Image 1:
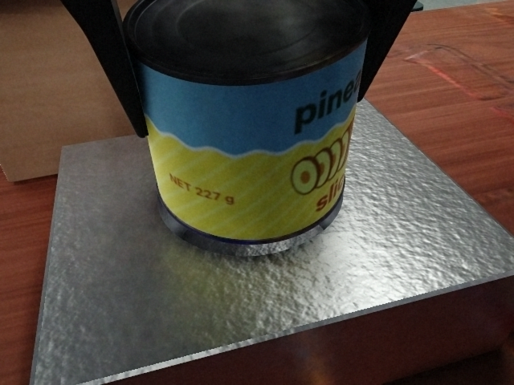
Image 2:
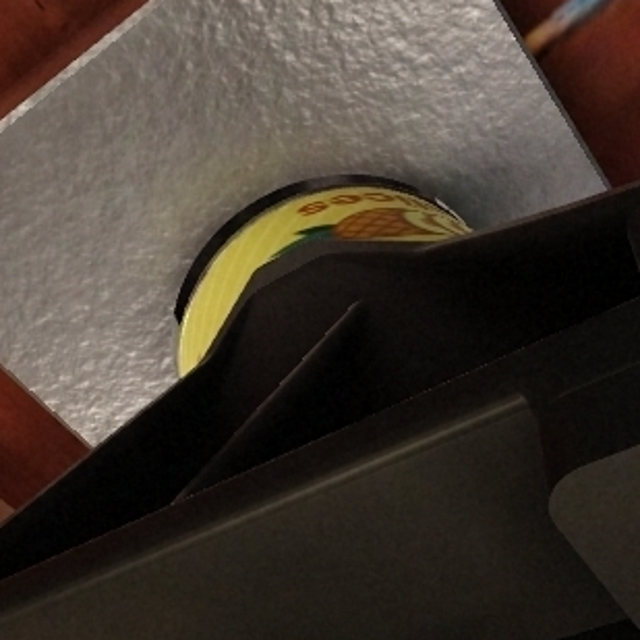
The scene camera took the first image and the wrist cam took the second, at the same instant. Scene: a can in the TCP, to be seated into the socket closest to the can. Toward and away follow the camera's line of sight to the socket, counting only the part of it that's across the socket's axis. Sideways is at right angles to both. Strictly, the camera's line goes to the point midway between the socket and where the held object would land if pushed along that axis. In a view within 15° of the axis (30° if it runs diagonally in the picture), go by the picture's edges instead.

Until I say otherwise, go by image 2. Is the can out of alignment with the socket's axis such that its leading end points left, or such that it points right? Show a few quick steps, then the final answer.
Leading end at [346, 347]
10 mm back along its center line: [362, 368]
If it were straight, that would be at [357, 372]
The difference has a component of 5.8 px right
At about 5.51 px/mm, that's 5.8 / 5.51 = 1.1 mm
Its rear end leans asin(1.1 / 10) = 6° that way, so its leading end points left
Answer: left
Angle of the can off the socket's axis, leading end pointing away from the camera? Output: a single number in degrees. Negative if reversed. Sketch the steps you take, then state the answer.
If it were straight, the can would be seen about 30° from end-on
It's seen about 29° from end-on
Its rear end leans 30 - 29 = 1° towards the camera, so its leading end points away from the camera
Answer: +1
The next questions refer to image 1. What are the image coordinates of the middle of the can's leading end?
[250, 172]
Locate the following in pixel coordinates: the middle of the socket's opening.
[250, 188]
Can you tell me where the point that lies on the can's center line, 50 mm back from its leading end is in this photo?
[248, 32]
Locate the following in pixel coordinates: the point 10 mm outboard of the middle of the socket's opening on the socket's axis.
[249, 165]
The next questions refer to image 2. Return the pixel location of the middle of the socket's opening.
[340, 332]
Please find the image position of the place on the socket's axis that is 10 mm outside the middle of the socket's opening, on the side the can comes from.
[351, 356]
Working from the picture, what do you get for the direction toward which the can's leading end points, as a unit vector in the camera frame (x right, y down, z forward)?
[-0.28, -0.32, 0.91]
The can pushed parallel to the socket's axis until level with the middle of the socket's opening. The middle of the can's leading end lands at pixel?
[338, 331]
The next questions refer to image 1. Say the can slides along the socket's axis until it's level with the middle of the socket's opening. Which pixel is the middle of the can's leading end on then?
[251, 188]
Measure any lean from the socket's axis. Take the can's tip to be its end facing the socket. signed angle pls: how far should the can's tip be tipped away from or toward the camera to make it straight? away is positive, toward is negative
-6°
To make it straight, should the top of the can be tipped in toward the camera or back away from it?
It should be tipped 6 degrees back away from the camera.
